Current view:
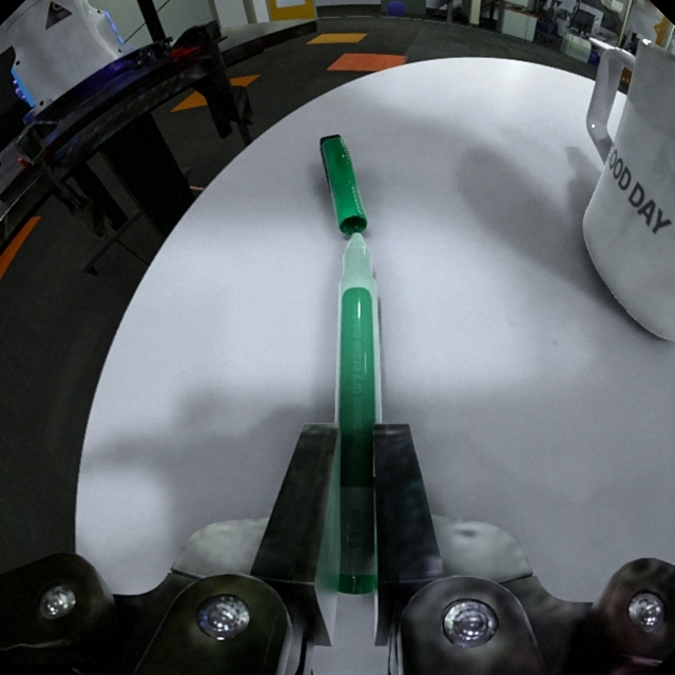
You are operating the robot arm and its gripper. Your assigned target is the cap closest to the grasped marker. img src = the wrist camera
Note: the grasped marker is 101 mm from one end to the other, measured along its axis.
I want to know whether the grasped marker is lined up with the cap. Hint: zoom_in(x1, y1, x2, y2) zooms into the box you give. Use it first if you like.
zoom_in(320, 180, 430, 290)
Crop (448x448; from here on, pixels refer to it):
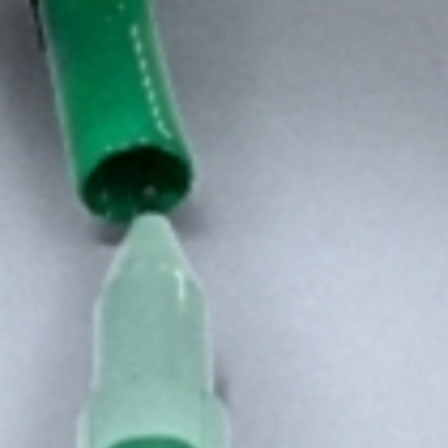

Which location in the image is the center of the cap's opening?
[136, 184]

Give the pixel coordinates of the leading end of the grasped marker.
[149, 185]

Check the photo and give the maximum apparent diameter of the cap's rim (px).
105 px

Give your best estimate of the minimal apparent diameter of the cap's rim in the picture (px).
71 px

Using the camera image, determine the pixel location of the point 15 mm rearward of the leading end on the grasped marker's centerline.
[152, 318]

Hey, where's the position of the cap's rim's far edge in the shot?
[146, 218]

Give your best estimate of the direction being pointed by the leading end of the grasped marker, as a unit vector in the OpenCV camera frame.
[0.02, -0.87, 0.49]

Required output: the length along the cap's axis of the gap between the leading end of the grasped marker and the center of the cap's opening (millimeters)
3.1 mm

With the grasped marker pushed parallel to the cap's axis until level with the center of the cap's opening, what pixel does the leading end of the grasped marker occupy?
[141, 159]

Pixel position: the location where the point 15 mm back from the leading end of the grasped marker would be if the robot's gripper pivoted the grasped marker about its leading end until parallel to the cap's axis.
[188, 329]

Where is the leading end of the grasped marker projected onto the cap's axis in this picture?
[143, 210]

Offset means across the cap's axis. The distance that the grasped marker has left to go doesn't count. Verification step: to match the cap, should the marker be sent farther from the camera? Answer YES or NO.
YES

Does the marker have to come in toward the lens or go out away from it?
out

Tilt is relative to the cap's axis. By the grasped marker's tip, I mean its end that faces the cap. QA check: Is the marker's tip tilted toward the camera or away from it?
The tip is tilted 8° away from the camera.

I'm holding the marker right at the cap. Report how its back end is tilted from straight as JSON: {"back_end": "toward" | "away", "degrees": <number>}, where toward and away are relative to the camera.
{"back_end": "toward", "degrees": 8}

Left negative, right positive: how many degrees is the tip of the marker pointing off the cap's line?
9°

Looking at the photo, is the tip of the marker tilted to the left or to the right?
To the right.
